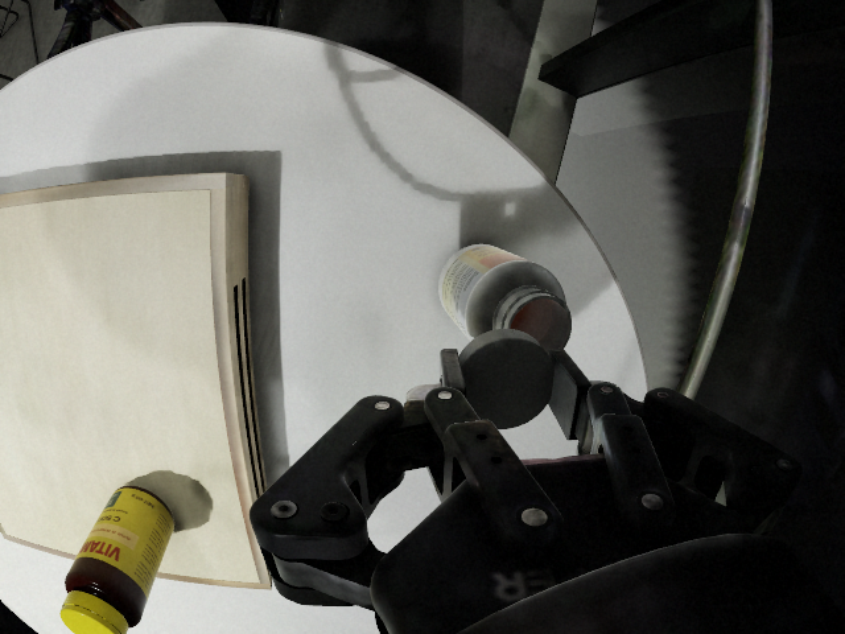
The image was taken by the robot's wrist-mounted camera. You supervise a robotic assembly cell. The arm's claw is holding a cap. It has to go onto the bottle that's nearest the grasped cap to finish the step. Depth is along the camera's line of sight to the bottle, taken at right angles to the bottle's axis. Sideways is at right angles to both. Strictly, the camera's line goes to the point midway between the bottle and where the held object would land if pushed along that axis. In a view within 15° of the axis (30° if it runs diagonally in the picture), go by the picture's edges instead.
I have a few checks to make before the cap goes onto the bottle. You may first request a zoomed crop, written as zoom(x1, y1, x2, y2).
zoom(280, 200, 590, 510)
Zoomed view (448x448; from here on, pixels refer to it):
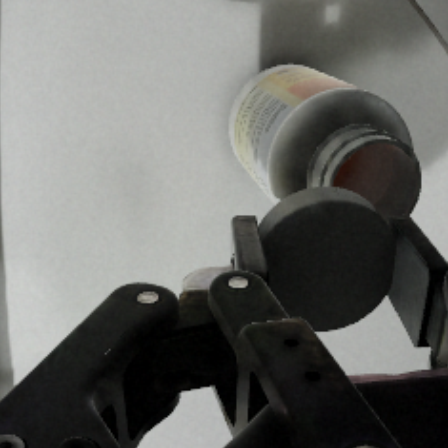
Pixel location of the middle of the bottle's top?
(376, 190)
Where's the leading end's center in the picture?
(320, 253)
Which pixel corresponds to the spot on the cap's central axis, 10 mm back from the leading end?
(327, 268)
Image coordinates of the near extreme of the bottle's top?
(342, 157)
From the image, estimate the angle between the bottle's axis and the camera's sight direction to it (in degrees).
32°
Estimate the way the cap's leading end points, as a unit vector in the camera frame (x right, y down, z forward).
[-0.02, -0.30, 0.96]
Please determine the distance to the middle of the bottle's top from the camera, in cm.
20.2 cm
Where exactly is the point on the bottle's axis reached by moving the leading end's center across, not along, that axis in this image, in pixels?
(407, 214)
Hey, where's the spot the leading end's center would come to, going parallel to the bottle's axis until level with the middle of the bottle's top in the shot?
(296, 224)
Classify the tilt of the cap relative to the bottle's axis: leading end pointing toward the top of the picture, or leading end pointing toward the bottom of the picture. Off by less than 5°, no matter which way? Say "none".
Up
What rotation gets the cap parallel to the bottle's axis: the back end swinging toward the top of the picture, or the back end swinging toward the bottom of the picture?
Up
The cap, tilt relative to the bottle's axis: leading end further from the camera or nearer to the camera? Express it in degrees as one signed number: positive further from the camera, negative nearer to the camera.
7
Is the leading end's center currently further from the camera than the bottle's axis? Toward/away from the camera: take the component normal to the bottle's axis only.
No
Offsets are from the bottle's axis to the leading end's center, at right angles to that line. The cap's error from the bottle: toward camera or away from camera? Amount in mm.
Toward camera, 13.4 mm.
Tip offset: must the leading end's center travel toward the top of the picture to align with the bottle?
Yes
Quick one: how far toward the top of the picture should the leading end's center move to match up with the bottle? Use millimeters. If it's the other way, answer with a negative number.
25.5
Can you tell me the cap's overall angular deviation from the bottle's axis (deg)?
9°
